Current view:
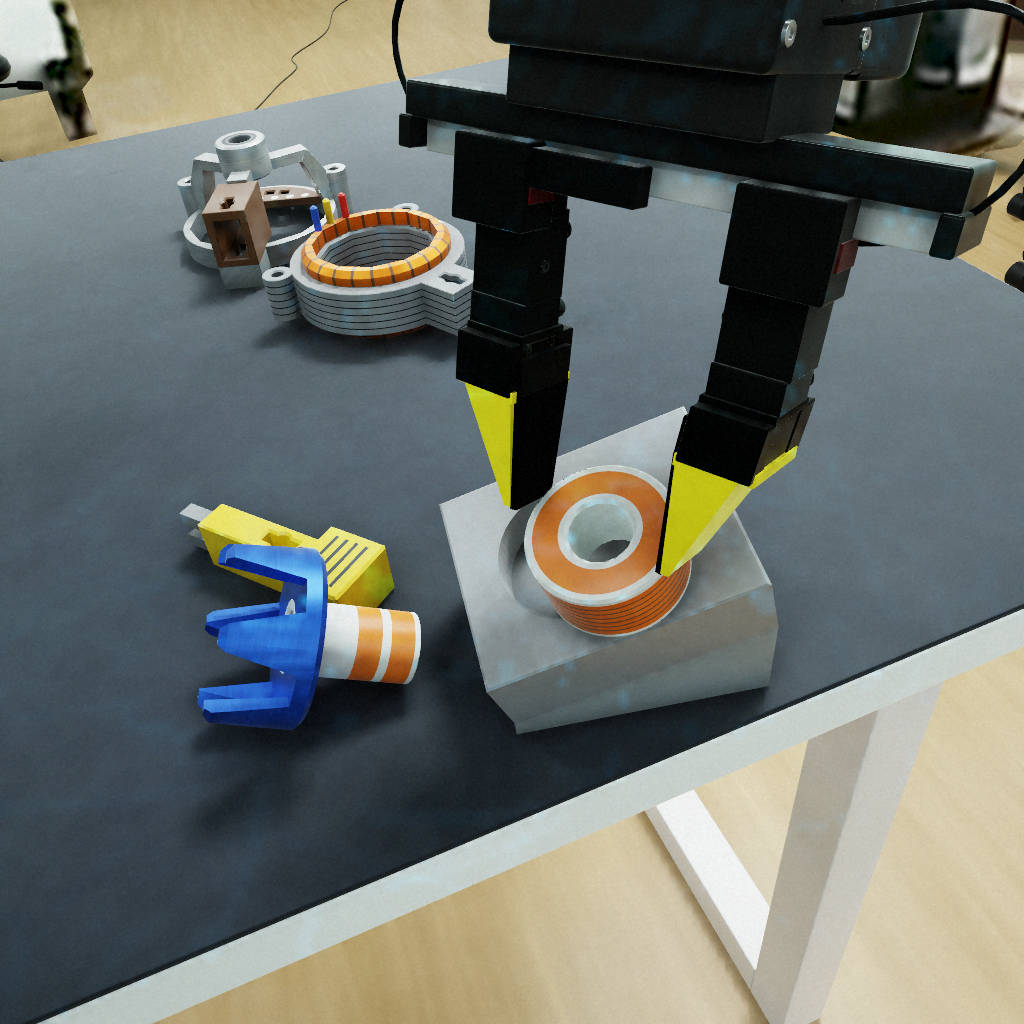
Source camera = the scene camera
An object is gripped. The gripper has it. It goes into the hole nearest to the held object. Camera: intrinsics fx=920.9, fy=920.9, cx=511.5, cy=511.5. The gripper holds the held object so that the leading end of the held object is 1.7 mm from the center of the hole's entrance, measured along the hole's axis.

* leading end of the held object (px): (617, 568)
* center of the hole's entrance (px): (571, 547)
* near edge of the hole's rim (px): (601, 610)
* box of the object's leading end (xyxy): [546, 505, 691, 637]
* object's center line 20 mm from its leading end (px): (602, 536)
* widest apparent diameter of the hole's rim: 155 px
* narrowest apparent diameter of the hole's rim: 131 px
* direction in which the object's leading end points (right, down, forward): [0.30, 0.50, 0.81]
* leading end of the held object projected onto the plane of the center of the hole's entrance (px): (618, 571)

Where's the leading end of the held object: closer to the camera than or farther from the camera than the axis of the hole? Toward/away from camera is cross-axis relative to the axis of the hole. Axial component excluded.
closer

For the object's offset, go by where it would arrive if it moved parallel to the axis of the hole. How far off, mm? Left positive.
-10 mm

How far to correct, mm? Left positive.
10 mm
